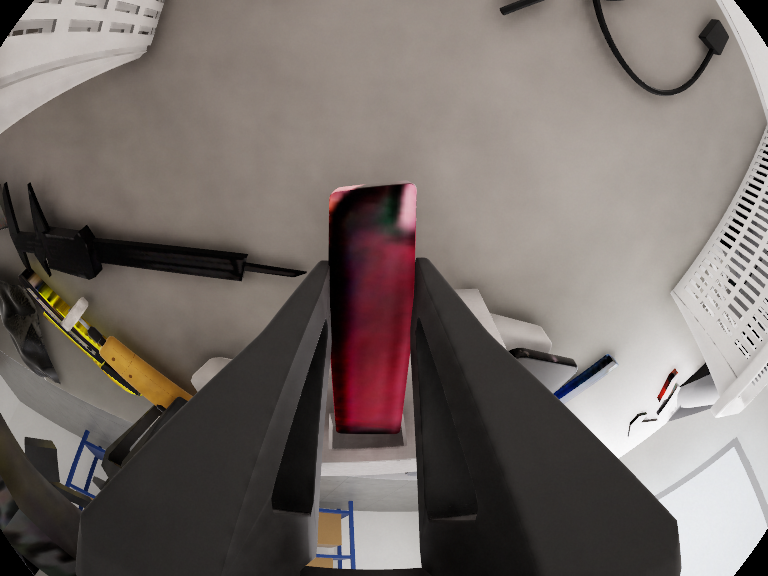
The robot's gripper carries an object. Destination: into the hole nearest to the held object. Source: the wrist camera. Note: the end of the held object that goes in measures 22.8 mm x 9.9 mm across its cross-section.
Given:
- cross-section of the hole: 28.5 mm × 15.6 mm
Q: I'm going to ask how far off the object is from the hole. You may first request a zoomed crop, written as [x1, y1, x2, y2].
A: [200, 200, 500, 500]
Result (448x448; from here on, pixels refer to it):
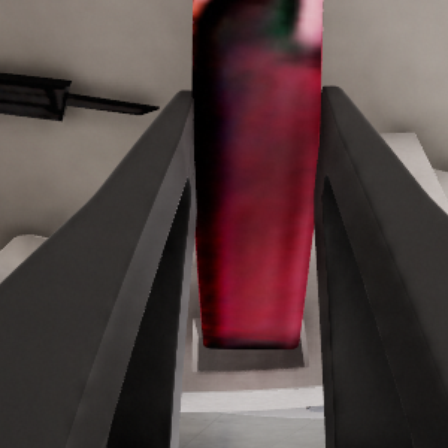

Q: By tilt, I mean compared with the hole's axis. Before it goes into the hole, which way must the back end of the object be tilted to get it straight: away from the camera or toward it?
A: The back end must be tilted 14° toward the camera.

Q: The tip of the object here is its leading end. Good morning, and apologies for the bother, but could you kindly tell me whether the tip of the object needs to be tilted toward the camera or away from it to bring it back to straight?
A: Away

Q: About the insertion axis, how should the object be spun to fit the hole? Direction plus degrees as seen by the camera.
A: CCW 3°

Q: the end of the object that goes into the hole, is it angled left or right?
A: left

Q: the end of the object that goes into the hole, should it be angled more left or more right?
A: right
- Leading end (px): (251, 336)
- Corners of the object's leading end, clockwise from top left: (206, 321), (295, 321), (298, 351), (203, 350)
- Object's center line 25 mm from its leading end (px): (250, 258)
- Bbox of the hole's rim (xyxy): [191, 313, 310, 372]
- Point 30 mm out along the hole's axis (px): (245, 275)
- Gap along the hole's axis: 3 mm
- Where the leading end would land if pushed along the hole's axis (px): (251, 342)
